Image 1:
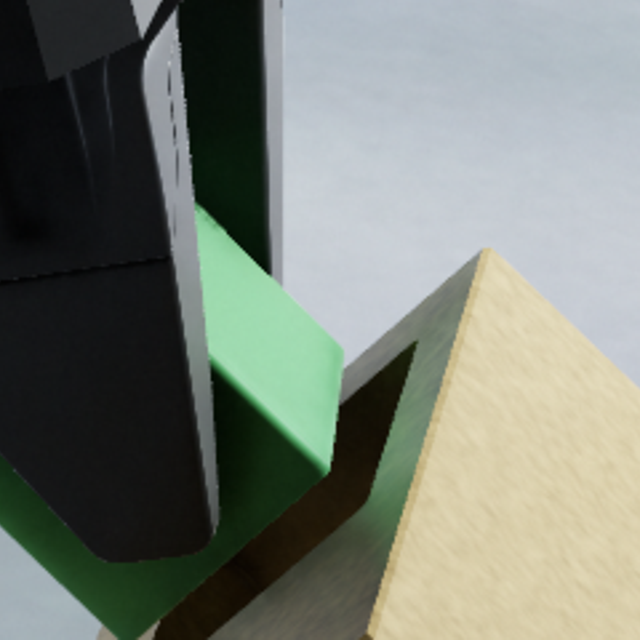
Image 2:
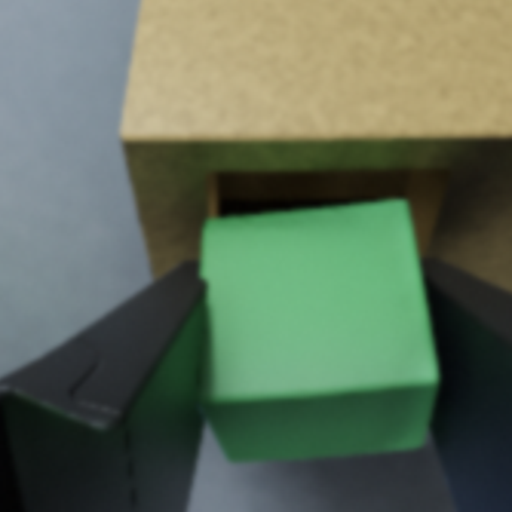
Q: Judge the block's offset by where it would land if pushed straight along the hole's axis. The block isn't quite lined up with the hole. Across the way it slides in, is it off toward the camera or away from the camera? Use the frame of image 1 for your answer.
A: away
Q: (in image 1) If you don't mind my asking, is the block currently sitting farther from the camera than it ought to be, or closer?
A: farther
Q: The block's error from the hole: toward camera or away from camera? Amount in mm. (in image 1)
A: Away from camera, 3 mm.
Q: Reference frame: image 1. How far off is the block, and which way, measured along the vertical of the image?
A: 1 mm toward the bottom
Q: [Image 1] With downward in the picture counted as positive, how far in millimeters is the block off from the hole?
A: +1 mm
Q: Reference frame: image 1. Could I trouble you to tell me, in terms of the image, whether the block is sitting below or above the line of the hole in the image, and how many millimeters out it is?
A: Below, 1 mm
